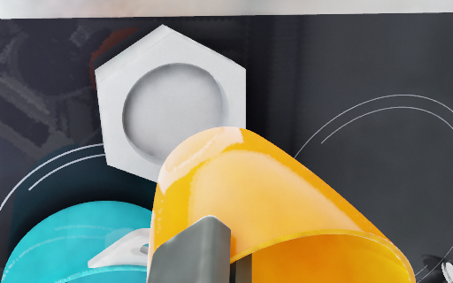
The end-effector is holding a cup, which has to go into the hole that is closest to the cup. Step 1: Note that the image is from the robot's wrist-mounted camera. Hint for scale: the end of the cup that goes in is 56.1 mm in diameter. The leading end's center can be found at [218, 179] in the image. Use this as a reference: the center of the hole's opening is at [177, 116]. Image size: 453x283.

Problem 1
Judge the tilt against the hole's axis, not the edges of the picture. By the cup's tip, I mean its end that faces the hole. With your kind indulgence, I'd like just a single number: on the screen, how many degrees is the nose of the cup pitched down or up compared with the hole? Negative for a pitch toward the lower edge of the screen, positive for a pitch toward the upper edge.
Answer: +10°
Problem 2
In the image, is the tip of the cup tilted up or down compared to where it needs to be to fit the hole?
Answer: up
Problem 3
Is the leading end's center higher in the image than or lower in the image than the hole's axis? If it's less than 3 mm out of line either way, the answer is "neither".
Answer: lower
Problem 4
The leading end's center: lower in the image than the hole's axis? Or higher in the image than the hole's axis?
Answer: lower
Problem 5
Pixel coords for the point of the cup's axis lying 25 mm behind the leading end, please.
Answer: [235, 218]
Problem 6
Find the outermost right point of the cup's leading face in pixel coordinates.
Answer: [276, 172]
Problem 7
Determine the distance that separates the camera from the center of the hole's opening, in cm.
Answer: 25.3 cm
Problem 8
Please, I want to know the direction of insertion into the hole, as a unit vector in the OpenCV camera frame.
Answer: [-0.30, -0.35, 0.89]
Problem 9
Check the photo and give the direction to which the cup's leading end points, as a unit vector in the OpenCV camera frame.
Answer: [-0.27, -0.50, 0.83]
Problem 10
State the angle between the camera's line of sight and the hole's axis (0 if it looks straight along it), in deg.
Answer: 21
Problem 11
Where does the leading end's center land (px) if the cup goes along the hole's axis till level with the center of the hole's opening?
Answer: [183, 128]
